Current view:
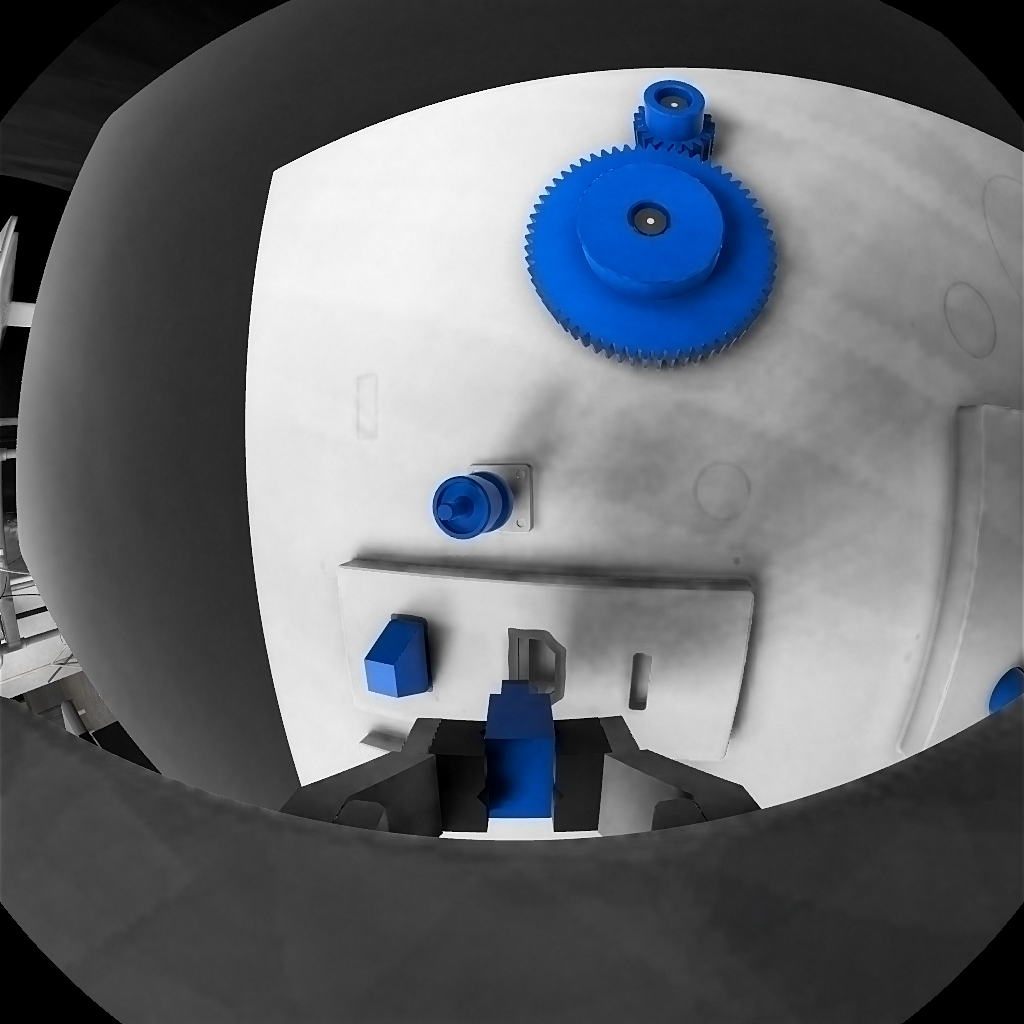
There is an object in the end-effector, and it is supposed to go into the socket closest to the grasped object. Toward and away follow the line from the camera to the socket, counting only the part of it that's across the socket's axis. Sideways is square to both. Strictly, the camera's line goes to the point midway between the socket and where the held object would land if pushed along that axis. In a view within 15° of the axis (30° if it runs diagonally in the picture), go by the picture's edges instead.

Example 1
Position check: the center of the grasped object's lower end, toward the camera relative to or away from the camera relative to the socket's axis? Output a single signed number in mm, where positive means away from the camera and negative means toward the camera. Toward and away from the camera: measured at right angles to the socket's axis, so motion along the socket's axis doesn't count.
2.2

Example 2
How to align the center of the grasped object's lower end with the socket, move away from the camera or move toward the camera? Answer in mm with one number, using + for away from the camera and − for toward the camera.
-2.2

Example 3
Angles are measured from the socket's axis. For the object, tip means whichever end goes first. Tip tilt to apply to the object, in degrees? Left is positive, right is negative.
-15°

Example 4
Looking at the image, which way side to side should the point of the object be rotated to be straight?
Right

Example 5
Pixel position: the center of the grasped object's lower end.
(520, 709)

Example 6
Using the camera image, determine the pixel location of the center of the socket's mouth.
(536, 671)

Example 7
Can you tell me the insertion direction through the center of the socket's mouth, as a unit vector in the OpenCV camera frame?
[0.29, -0.12, 0.95]

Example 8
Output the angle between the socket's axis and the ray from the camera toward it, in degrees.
31

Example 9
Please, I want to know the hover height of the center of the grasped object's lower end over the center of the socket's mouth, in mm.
15.8

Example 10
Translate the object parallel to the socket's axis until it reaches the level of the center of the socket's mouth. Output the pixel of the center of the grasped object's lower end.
(536, 679)

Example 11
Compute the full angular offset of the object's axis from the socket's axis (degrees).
16
